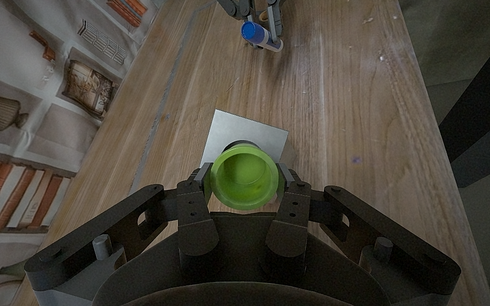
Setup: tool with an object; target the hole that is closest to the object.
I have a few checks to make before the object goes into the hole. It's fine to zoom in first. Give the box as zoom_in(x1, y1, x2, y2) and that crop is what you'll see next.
zoom_in(180, 110, 290, 220)
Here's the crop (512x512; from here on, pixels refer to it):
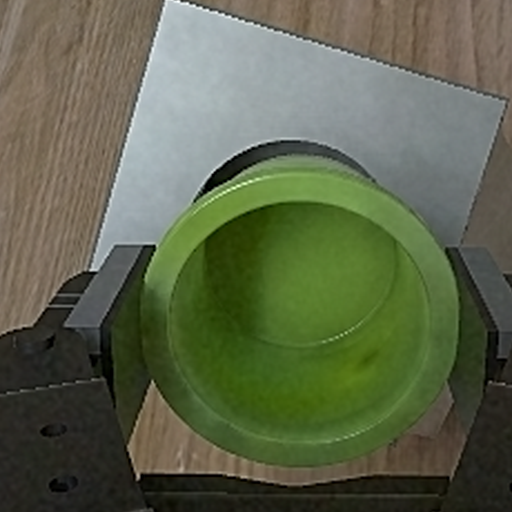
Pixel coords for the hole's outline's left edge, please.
(183, 248)
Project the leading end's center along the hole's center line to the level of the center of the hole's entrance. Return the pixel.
(299, 247)
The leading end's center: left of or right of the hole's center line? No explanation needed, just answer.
Right
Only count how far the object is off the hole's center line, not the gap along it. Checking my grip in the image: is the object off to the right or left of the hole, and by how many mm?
Right, 2 mm
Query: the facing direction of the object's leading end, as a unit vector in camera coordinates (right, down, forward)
[0.00, -0.28, 0.96]
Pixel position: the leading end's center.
(300, 253)
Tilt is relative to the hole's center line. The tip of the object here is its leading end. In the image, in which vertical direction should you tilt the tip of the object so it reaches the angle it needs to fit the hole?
Down
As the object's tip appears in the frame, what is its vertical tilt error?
Tip tilted up
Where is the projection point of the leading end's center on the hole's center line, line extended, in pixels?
(291, 253)
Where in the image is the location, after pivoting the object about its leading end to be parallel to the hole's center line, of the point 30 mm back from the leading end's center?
(304, 286)
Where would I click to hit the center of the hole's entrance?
(291, 247)
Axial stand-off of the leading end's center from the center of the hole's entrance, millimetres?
Can't tell exactly when looking along the axis: probably 2 to 21 mm. A look from the side would help.
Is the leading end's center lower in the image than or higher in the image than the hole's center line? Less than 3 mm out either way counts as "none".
none
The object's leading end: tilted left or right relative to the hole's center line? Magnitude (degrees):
Right, 1 degree
